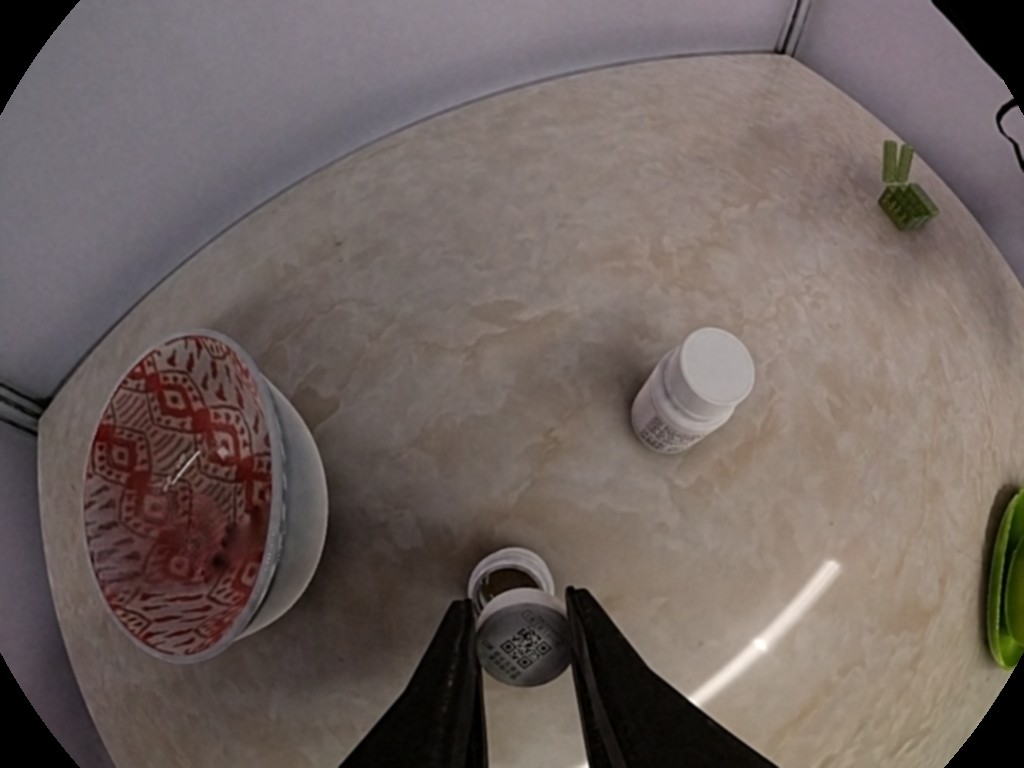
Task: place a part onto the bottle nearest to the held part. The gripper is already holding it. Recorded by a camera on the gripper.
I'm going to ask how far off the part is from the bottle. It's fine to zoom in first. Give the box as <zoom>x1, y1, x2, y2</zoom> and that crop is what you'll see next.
<zoom>410, 548, 630, 768</zoom>
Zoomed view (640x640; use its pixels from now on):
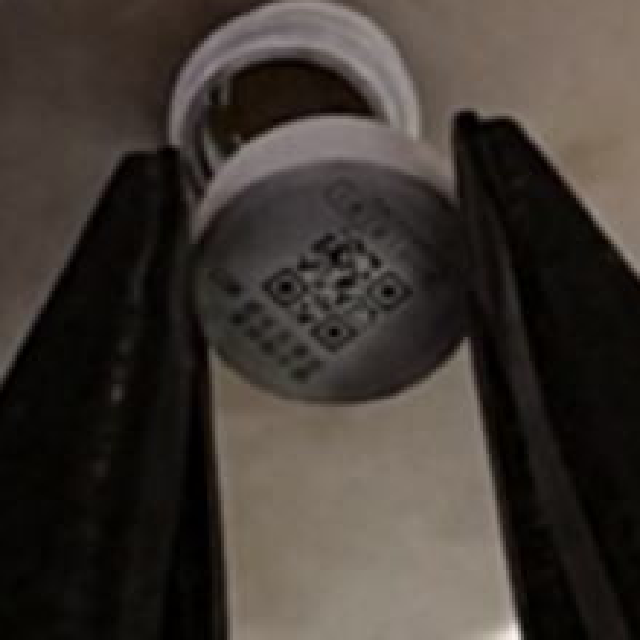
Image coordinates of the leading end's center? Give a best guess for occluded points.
(334, 241)
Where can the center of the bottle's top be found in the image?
(286, 149)
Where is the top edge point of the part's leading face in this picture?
(335, 115)
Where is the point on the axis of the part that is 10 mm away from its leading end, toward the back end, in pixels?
(336, 283)
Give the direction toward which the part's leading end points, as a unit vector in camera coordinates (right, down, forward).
[0.01, 0.22, 0.98]
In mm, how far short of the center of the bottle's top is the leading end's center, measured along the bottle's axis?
Can't tell exactly from nearly end-on: about 6 to 19 mm. A side view would help.
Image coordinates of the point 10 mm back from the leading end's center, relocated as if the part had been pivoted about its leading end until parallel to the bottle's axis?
(332, 267)
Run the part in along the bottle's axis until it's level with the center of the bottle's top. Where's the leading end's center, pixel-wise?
(336, 220)
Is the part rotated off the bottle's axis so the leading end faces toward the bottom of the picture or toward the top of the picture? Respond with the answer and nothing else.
up
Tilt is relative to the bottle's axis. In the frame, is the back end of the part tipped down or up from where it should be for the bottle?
down
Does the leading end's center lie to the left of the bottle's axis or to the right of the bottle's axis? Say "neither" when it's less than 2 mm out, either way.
right
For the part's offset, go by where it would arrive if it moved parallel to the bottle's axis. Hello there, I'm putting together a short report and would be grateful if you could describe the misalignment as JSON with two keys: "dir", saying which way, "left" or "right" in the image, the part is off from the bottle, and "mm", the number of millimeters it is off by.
{"dir": "right", "mm": 5.1}
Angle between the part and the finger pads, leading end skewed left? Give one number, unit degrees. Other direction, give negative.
-0.6
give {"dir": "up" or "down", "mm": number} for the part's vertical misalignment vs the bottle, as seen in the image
{"dir": "down", "mm": 7.8}
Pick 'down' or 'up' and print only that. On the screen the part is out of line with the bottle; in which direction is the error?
down
